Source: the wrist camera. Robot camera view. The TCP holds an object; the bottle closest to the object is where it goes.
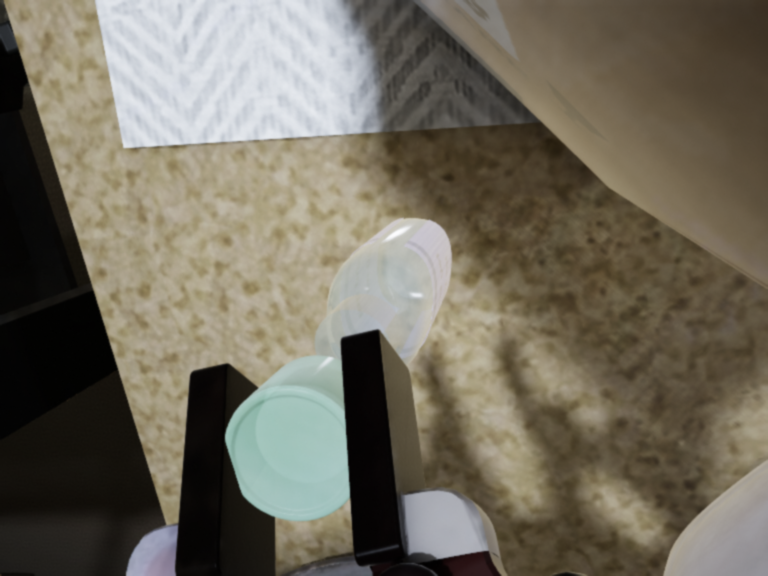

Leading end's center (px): x=320, y=412
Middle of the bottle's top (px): x=352, y=347
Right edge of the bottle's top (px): x=391, y=350
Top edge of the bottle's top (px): x=351, y=309
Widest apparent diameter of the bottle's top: 79 px
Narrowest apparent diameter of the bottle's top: 71 px
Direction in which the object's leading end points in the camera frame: [0.13, -0.16, 0.98]
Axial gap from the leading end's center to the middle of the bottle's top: 23 mm
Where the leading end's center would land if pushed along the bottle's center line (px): x=351, y=367
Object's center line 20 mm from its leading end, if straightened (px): x=282, y=466
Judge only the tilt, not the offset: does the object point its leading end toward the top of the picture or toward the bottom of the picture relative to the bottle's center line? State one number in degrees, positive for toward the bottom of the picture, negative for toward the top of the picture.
7
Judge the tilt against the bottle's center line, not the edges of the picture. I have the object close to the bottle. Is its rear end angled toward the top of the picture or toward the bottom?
Top
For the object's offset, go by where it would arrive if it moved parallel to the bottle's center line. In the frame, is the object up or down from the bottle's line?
It's down from the line in the frame.
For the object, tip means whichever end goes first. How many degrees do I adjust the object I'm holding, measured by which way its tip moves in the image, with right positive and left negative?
5°
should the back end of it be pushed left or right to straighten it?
left
